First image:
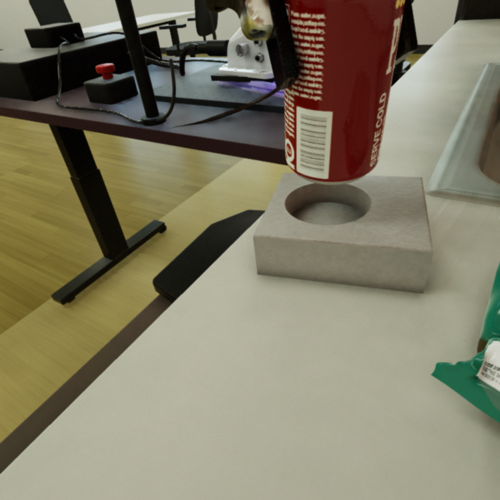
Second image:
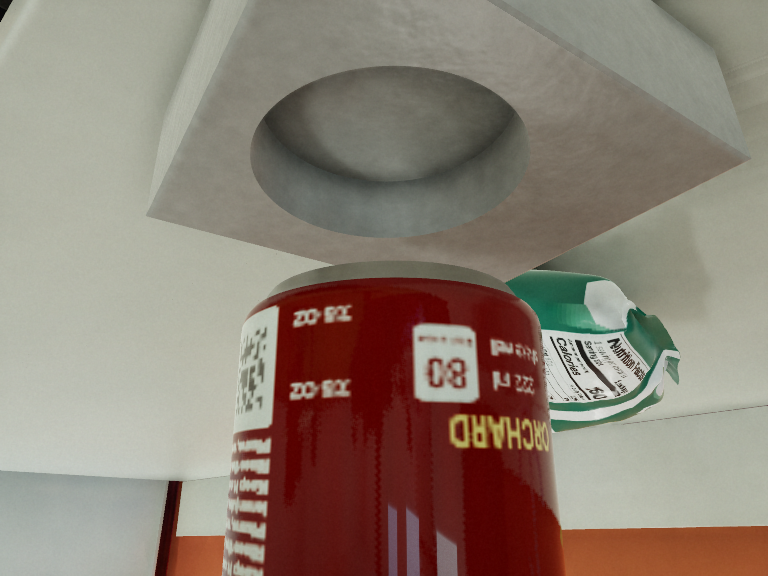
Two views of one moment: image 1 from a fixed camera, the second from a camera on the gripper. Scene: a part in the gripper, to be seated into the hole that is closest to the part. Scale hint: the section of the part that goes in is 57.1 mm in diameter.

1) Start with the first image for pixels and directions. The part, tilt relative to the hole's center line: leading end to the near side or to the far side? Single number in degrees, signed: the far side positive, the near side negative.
5
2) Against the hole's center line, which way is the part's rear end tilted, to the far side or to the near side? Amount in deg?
5° to the near side
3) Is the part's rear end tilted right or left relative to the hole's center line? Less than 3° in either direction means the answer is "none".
none
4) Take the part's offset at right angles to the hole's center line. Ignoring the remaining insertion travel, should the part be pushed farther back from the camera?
Yes.
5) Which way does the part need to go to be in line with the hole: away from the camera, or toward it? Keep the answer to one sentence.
It needs to go away from the camera.
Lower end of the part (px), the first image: (330, 165)
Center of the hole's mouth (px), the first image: (327, 201)
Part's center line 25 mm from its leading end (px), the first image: (333, 127)
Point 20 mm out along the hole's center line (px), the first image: (327, 175)
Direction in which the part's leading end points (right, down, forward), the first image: [0.08, 0.74, 0.67]
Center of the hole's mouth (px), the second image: (390, 171)
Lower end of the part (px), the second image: (390, 303)
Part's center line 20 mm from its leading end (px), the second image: (391, 404)
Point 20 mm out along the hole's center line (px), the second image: (391, 253)
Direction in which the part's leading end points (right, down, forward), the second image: [-0.01, -0.95, 0.32]
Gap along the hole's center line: 29 mm
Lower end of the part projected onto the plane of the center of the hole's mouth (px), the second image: (388, 182)
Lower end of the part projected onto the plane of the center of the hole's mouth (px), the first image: (329, 204)
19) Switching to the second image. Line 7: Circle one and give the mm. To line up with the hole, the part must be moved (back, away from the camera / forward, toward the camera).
Forward, toward the camera, 4 mm
